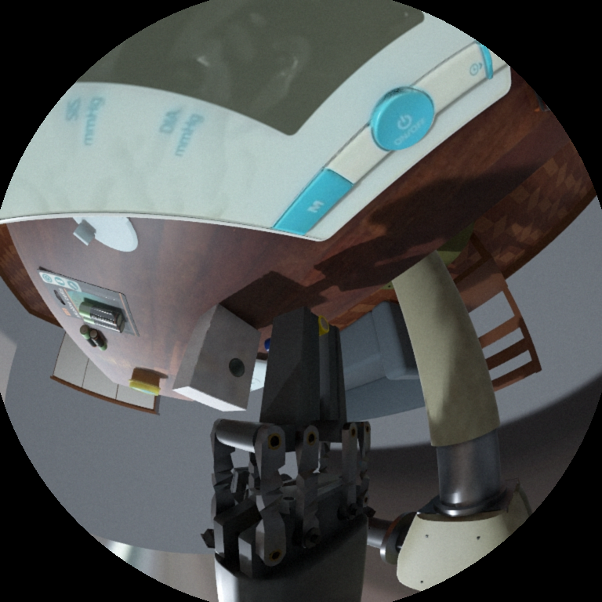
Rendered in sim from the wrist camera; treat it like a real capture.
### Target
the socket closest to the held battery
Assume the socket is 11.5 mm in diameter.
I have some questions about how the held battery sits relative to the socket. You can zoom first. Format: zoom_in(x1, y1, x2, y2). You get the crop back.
zoom_in(190, 300, 290, 400)
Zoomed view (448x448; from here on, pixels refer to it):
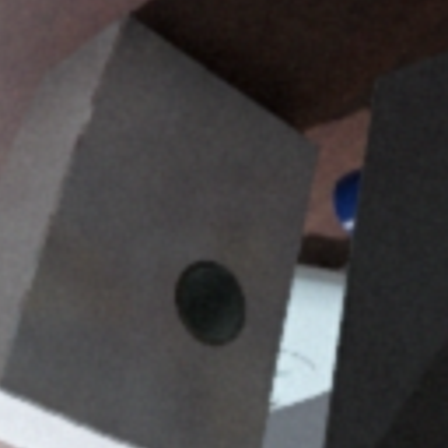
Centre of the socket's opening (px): [211, 303]
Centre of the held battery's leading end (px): [350, 209]
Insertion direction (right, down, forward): [-0.77, 0.39, 0.50]
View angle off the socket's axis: 37 degrees
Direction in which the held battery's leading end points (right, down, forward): [-0.78, 0.40, 0.49]
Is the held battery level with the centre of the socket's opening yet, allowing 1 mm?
No
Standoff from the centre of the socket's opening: 28.4 mm
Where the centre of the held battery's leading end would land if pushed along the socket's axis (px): [234, 252]
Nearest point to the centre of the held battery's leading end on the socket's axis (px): [328, 266]
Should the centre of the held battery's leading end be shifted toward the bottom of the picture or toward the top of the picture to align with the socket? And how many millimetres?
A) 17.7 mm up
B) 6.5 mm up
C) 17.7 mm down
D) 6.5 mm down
D
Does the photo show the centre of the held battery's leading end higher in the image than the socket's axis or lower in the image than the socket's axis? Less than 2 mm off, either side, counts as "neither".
Higher
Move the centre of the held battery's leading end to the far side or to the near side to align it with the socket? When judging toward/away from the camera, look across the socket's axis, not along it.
Near side
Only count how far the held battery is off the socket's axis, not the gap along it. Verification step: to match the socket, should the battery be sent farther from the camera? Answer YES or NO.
NO
